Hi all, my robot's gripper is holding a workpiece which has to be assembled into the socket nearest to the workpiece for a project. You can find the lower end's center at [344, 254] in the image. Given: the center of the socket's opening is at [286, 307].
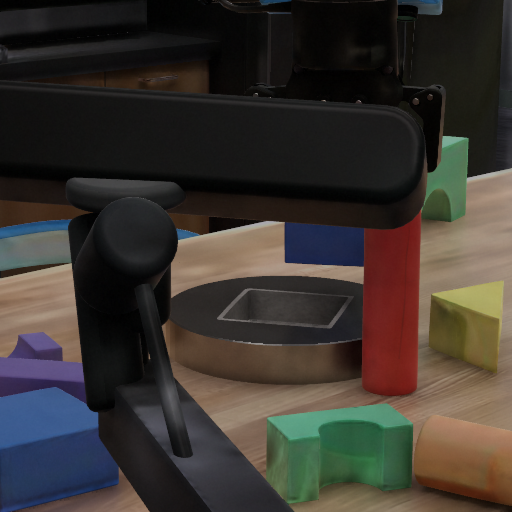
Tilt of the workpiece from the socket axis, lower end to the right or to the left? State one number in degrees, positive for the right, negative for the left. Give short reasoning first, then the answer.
Lower end at [344, 254]
20 mm back along its center line: [345, 227]
If it were straight, that would be at [345, 228]
The difference has a component of 0.3 px to the left
At about 1.38 px/mm, that's 0.3 / 1.38 = 0.2 mm
Its top leans asin(0.2 / 20) = 1° that way, so its lower end points to the right
=> 1
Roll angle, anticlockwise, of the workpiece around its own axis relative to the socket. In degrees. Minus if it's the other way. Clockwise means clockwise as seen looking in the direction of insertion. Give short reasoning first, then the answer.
Across its lower end, its midline runs from [293, 252] to [396, 257]
Matched to the socket, that would run from [294, 252] to [396, 257]
So it's rolled about 1° anticlockwise
=> 1
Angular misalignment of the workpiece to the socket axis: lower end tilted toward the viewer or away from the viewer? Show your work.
If it were straight, the workpiece would be seen about 75° from end-on
It's seen about 78° from end-on
Its top leans 78 - 75 = 3° away from the viewer, so its lower end points toward the viewer
=> toward
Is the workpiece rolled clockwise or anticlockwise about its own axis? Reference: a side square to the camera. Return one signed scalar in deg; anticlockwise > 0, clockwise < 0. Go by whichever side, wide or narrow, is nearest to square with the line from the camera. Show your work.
Across its lower end, its midline runs from [293, 252] to [396, 257]
Square to the camera, that would run from [292, 254] to [397, 255]
So it's rolled about 10° clockwise
=> -10
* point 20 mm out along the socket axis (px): [286, 280]
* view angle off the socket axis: 73°
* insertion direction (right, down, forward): [-0.01, 0.97, 0.26]
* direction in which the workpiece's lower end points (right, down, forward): [0.00, 0.98, 0.21]
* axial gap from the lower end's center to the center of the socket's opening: 35.2 mm
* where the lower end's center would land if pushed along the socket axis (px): [343, 301]
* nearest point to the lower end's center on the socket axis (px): [287, 260]
